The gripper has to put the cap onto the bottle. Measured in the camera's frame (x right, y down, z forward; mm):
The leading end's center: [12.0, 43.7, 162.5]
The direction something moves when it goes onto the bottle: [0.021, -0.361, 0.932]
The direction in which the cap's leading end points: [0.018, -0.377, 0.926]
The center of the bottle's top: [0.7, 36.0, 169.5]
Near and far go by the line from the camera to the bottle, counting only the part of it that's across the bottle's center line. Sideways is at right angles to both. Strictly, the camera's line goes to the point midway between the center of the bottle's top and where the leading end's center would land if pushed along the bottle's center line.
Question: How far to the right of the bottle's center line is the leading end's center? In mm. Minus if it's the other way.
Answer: 11

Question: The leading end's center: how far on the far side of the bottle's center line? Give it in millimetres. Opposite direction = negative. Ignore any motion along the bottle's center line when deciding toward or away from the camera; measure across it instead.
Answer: 5

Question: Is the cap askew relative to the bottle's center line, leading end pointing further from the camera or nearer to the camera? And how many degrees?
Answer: nearer, 1.0°
